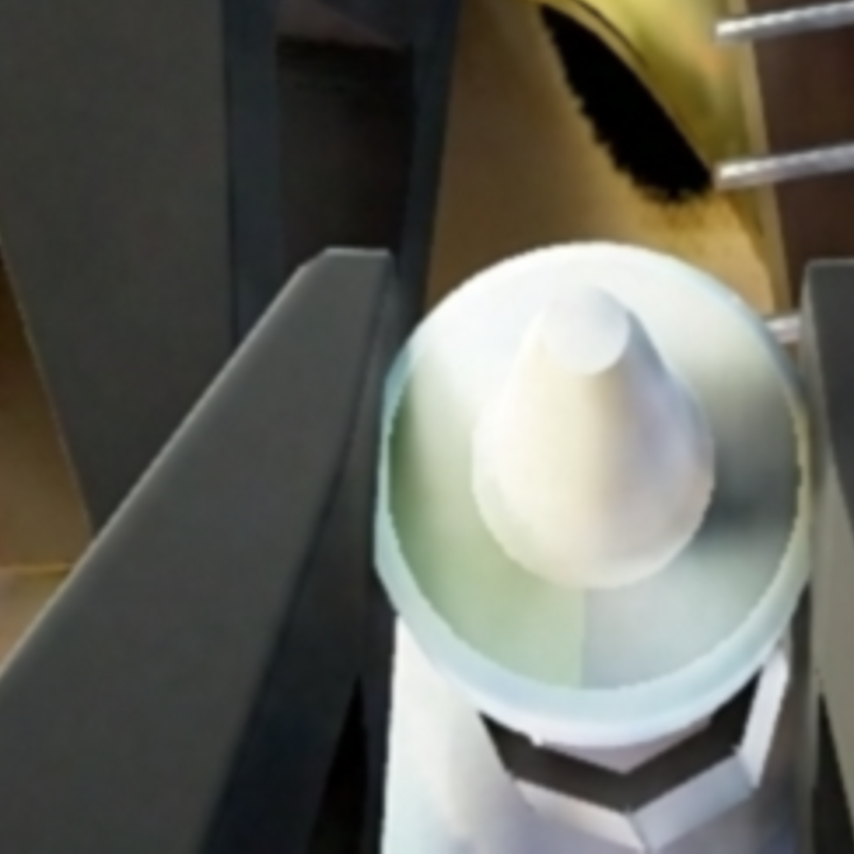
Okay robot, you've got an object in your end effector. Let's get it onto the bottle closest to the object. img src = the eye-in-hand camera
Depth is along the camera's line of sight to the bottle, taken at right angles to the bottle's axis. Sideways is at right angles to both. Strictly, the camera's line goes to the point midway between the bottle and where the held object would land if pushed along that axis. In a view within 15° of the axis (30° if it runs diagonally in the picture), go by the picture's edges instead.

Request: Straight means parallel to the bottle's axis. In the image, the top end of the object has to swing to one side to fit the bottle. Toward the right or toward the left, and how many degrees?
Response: Toward the left, 2°
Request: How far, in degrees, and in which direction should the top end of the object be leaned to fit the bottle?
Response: 2° to the left
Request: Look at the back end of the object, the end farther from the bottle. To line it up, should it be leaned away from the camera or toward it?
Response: Away
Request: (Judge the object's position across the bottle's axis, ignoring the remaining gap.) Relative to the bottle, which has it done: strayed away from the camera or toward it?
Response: away
